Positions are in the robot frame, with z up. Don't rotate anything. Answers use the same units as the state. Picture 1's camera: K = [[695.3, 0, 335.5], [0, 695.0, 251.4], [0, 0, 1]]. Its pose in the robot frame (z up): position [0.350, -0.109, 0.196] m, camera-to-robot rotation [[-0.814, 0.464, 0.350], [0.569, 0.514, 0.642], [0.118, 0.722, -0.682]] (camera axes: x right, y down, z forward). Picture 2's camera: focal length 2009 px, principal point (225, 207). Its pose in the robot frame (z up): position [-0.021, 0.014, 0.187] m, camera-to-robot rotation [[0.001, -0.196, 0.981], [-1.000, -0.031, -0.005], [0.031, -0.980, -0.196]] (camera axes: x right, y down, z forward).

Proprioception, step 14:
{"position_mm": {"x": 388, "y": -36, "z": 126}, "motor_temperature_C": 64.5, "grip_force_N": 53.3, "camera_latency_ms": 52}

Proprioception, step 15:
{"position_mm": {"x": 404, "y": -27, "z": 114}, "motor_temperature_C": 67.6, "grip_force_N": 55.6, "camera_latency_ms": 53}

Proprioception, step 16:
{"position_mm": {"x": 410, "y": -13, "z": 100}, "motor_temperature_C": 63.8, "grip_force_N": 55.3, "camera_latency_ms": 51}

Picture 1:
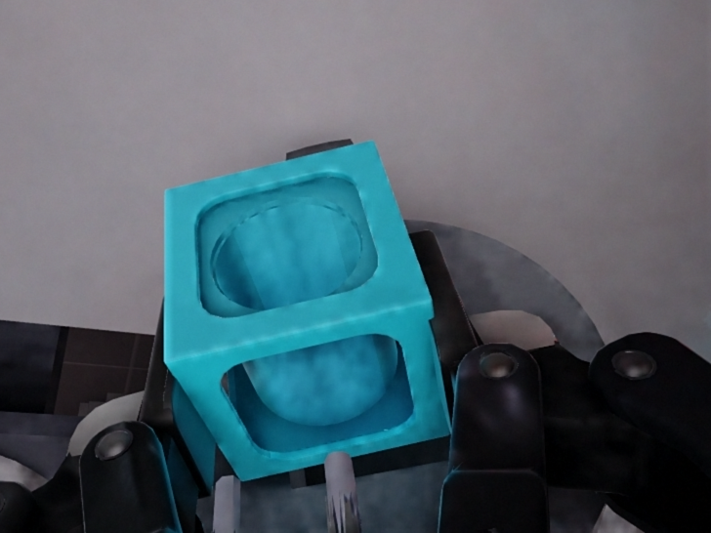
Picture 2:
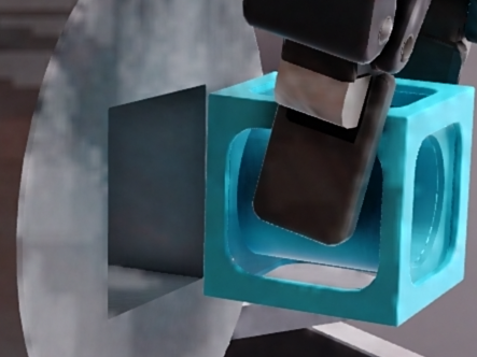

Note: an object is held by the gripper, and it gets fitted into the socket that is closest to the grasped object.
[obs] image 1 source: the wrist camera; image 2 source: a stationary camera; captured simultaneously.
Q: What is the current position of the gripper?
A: {"x": 410, "y": -13, "z": 100}

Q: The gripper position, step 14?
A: {"x": 388, "y": -36, "z": 126}

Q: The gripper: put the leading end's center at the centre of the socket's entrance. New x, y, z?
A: {"x": 410, "y": 7, "z": 95}

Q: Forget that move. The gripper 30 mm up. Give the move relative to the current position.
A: {"x": 0, "y": 0, "z": 30}
